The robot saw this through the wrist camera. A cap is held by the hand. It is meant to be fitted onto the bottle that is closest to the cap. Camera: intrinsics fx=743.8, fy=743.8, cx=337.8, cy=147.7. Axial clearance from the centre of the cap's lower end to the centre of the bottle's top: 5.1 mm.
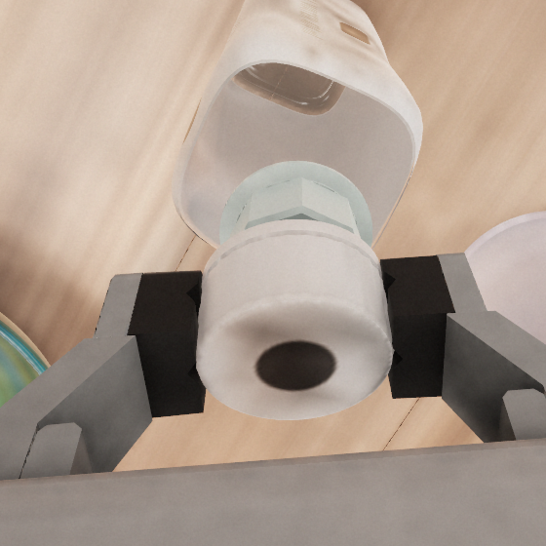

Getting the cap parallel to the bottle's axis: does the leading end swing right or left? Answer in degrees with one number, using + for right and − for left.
2
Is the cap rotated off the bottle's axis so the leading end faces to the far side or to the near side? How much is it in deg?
near side, 18°
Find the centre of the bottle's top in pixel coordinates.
[296, 271]
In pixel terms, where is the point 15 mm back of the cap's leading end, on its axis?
[295, 354]
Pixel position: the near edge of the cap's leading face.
[294, 217]
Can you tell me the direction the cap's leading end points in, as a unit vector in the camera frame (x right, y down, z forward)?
[-0.08, -0.61, 0.79]
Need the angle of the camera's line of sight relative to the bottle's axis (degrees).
29°
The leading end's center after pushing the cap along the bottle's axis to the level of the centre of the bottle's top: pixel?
[293, 269]
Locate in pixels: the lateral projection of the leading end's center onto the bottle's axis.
[296, 285]
